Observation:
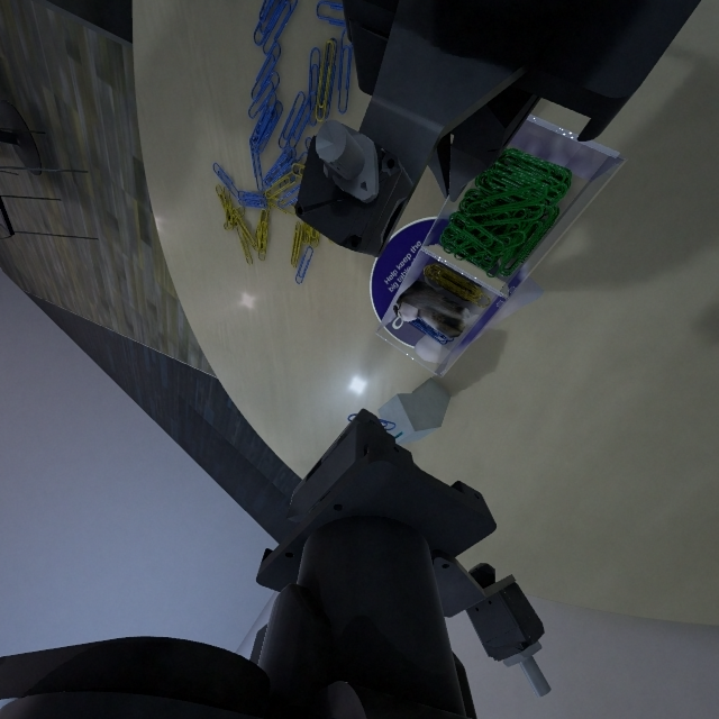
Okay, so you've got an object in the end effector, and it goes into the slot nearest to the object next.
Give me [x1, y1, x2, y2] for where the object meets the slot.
[310, 360, 430, 480]
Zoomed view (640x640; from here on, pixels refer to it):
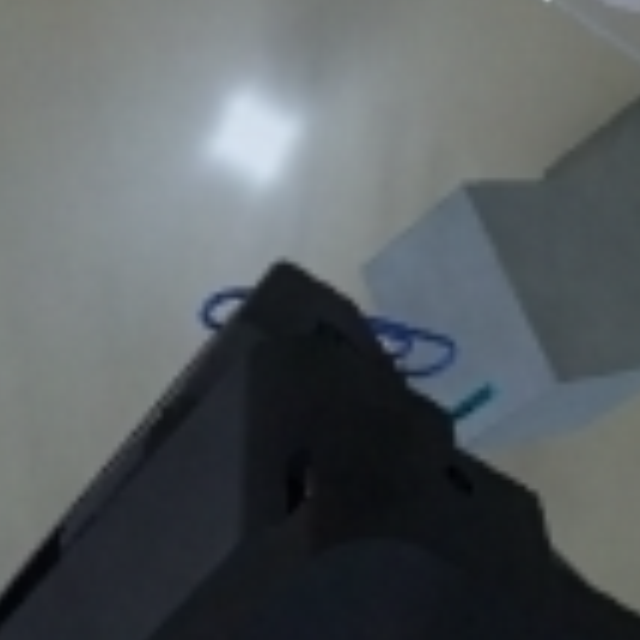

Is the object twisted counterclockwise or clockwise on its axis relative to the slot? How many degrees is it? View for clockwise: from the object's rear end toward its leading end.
Can't tell exactly from this view: probably between 13° clockwise and 17° counterclockwise. I'd look again from closer, or from another side.

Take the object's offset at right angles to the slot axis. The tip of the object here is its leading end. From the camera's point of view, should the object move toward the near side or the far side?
Toward the far side.

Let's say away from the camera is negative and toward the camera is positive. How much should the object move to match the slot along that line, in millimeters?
-4.9 mm

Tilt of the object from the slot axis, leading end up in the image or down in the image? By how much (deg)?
Down, 16°

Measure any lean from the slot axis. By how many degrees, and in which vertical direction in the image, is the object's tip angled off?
16° down

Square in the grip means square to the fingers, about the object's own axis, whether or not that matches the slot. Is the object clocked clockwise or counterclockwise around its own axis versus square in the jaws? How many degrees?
Unclear from this view: somewhere between 24° clockwise and 6° counterclockwise. A closer look or another angle would help.

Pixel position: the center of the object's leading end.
[448, 363]

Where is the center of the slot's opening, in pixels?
[470, 404]

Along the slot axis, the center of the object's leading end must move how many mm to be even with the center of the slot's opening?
8.7 mm

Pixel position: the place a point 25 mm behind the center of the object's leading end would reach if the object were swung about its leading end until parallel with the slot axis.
[338, 379]

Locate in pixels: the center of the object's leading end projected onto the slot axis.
[435, 410]

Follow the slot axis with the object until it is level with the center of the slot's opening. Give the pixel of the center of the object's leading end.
[483, 358]
